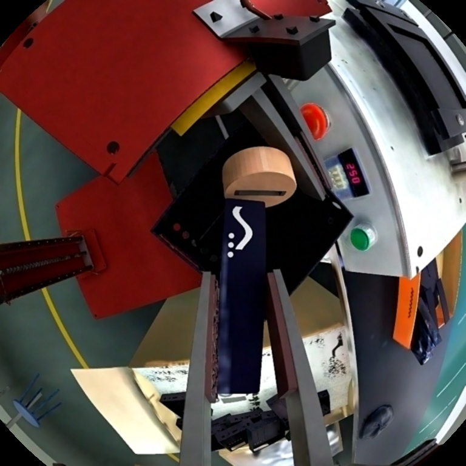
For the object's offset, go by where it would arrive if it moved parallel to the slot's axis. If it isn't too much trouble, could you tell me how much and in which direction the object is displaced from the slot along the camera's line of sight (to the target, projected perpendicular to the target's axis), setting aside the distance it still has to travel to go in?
3.3 mm toward the camera
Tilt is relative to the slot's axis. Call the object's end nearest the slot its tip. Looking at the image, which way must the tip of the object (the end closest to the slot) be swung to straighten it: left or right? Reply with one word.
left
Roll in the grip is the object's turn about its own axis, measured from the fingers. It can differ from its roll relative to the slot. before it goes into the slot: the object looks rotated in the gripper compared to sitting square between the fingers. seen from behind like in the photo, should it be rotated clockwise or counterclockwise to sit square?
counterclockwise
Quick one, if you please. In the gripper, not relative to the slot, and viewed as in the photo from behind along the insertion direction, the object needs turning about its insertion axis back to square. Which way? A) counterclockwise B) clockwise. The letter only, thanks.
A
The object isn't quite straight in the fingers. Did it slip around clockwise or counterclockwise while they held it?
It slipped around clockwise, 5 degrees.
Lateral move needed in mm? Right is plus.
9.5 mm
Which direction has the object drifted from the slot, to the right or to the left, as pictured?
It has drifted to the left.
